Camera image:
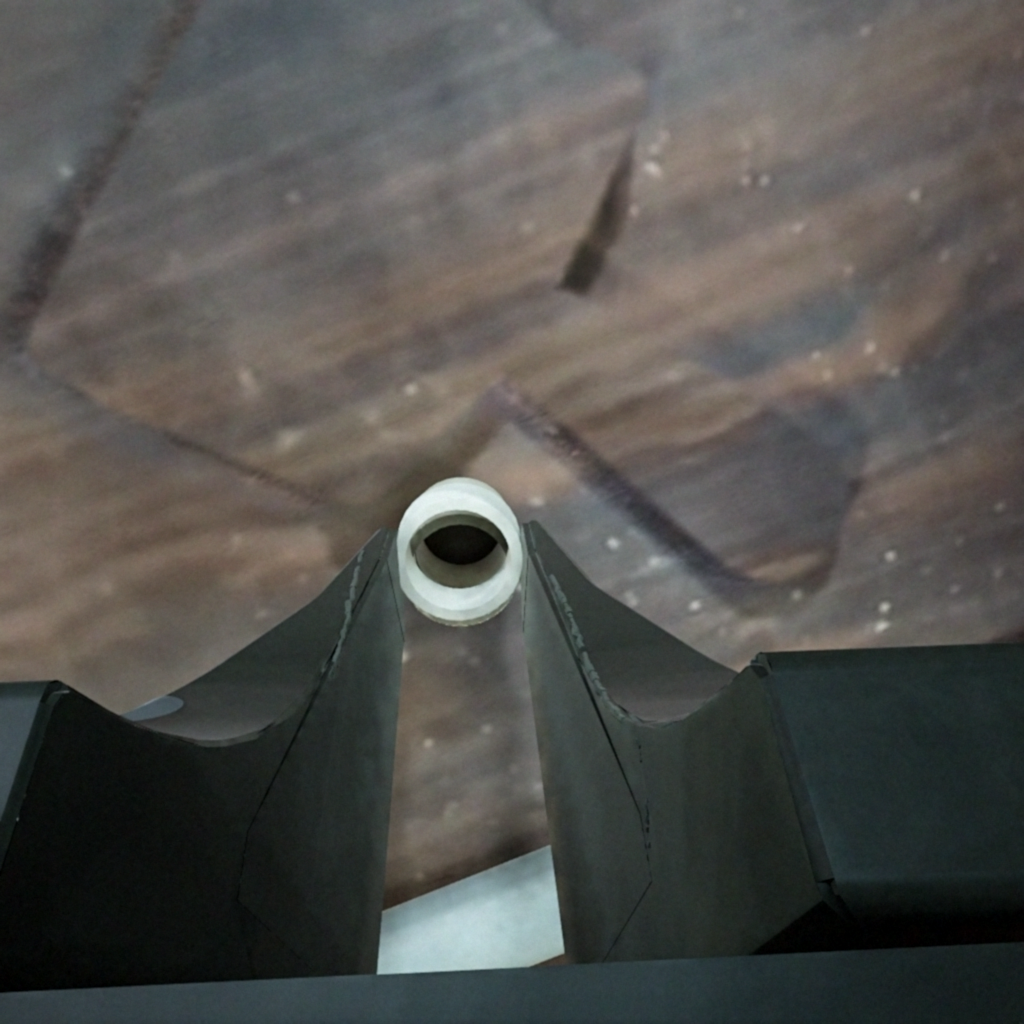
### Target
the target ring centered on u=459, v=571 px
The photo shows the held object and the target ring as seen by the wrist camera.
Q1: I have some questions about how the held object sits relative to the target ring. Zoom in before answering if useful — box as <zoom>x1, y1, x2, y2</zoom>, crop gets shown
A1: <zoom>290, 420, 630, 760</zoom>
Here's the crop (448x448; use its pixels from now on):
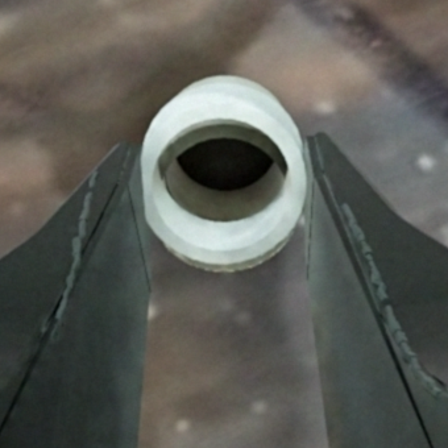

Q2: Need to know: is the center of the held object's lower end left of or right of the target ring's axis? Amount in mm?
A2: Left, 0.3 mm

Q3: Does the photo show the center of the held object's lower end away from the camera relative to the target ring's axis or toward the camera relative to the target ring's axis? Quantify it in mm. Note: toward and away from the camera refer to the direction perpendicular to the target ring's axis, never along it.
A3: Toward, 6.0 mm

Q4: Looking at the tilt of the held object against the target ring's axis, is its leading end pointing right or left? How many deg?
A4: Right, 0.3°

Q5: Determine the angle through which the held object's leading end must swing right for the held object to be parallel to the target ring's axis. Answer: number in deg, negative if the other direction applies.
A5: -0.3
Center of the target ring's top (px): (223, 199)
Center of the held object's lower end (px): (223, 161)
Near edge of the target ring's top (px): (227, 122)
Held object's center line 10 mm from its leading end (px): (221, 185)
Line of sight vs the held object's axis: 17.2°
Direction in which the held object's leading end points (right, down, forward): [-0.04, -0.26, 0.96]
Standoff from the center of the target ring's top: 2.3 mm
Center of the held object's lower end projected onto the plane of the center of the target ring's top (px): (223, 156)
